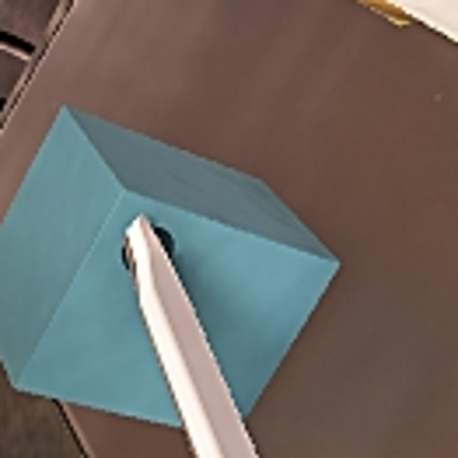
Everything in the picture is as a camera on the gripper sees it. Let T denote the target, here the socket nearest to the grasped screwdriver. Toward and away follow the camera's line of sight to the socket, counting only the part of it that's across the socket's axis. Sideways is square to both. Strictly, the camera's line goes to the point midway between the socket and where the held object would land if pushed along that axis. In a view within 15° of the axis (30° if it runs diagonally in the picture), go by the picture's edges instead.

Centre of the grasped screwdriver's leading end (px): [133, 226]
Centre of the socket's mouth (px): [147, 251]
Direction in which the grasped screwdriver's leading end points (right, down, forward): [-0.23, -0.43, 0.88]
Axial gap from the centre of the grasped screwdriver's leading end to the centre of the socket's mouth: 4.8 mm
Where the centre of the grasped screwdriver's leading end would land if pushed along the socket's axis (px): [123, 213]
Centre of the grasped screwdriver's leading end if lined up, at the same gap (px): [156, 264]
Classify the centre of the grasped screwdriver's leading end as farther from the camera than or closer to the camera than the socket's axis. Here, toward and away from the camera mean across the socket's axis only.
Closer
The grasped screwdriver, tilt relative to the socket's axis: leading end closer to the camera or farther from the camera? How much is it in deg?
0°
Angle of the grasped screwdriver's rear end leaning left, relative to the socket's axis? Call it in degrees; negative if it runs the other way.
+9
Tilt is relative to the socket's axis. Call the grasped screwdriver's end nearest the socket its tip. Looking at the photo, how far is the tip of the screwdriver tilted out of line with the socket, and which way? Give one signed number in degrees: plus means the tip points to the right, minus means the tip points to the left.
9°
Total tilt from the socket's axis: 9°
